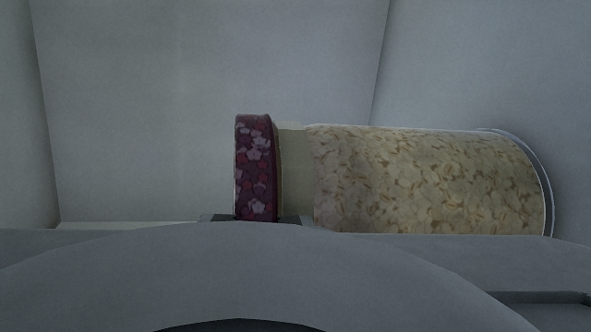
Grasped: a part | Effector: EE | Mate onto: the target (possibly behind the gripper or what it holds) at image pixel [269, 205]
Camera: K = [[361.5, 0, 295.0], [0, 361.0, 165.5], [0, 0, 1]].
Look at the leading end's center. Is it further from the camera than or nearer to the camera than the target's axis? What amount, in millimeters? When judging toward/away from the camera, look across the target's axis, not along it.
Can't tell exactly from this view: probably between 14.0 mm nearer and 6.0 mm further. A closer look or another angle would help.

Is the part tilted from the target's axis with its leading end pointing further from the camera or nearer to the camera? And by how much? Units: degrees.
Nearer, 0.7°

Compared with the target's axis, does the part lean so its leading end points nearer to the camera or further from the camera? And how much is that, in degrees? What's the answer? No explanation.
Nearer, 0.7°

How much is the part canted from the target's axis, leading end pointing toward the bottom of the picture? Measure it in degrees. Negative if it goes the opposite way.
-0.8
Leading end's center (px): (266, 205)
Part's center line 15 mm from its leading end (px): (239, 206)
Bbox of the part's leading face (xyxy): [259, 113, 278, 303]
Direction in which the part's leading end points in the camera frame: [0.98, 0.02, 0.18]
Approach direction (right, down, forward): [0.98, 0.03, 0.19]
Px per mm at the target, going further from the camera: 0.2
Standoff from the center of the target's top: 1.7 mm
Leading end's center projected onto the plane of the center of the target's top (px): (269, 206)
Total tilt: 1.0°
